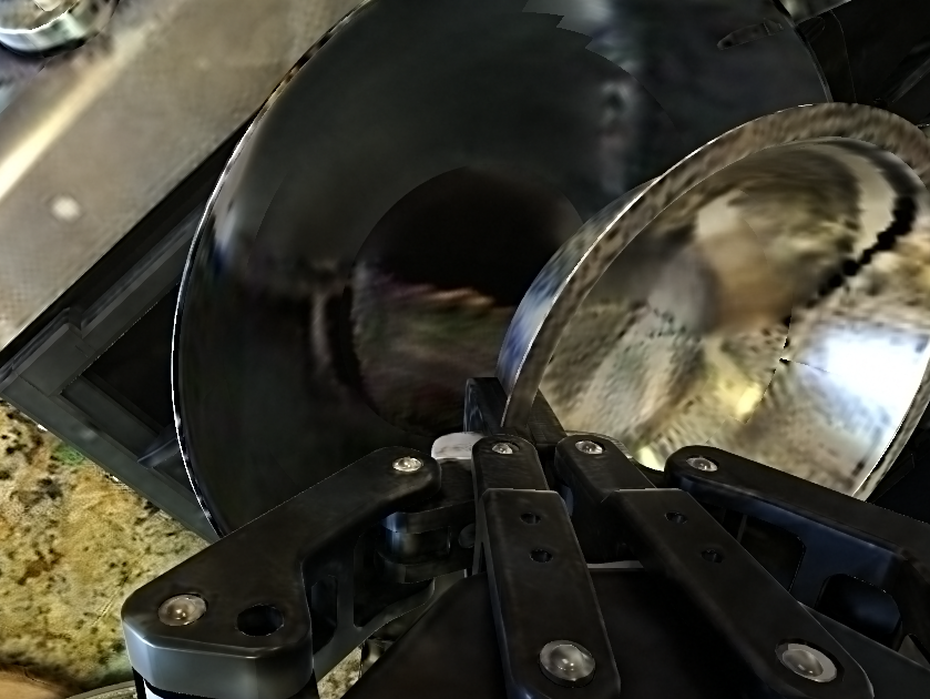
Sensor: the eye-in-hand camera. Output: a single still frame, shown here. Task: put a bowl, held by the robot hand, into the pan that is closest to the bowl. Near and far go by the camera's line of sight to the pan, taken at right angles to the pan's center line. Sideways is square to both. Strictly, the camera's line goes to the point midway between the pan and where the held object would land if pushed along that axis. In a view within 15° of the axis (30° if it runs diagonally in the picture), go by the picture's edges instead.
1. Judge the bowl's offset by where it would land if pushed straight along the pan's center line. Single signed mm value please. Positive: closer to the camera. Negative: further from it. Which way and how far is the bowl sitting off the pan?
14.9
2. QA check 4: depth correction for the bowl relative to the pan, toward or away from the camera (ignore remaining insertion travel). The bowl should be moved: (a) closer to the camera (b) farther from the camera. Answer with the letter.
b
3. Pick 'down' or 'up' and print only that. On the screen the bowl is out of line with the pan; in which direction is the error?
up
